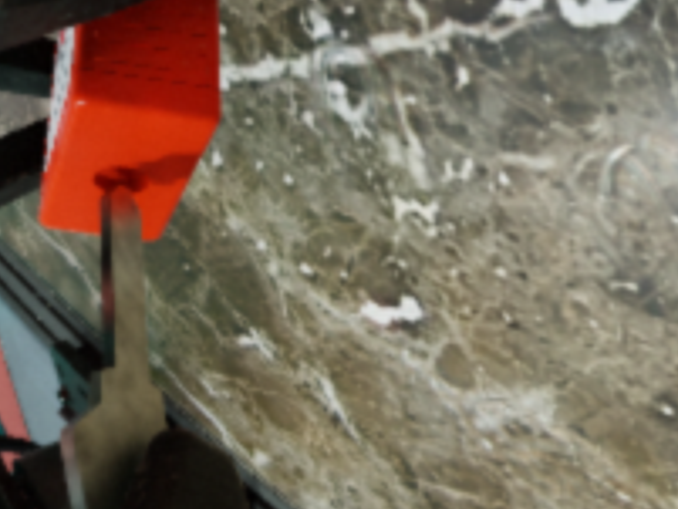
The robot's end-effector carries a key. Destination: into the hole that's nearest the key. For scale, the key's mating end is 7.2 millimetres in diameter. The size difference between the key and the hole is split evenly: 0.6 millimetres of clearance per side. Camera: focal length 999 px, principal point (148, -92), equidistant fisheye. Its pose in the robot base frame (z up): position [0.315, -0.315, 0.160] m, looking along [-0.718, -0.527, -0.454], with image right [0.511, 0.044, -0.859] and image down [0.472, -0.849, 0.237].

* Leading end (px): (119, 188)
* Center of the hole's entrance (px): (121, 180)
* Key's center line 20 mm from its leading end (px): (124, 315)
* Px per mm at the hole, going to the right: 6.9
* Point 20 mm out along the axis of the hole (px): (115, 307)
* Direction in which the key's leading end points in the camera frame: [-0.05, -0.69, 0.72]
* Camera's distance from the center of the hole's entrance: 14.6 cm
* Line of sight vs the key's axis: 60°
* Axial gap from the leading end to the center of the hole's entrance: 1.6 mm
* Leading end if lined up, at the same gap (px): (121, 189)
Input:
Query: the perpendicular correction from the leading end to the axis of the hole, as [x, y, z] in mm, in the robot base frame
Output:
[0.0, -0.4, -0.2]
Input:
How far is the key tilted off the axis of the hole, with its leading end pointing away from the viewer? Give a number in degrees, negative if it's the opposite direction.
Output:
1
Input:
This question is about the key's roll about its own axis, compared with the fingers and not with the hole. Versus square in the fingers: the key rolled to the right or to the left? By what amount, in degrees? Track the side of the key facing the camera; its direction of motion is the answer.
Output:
Can't tell exactly from this view: probably between 11° left and 21° right. I'd look again from closer, or from another side.
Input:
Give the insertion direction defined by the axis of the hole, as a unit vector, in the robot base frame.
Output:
[-0.83, 0.23, -0.51]
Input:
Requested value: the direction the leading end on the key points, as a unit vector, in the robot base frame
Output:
[-0.87, 0.21, -0.45]
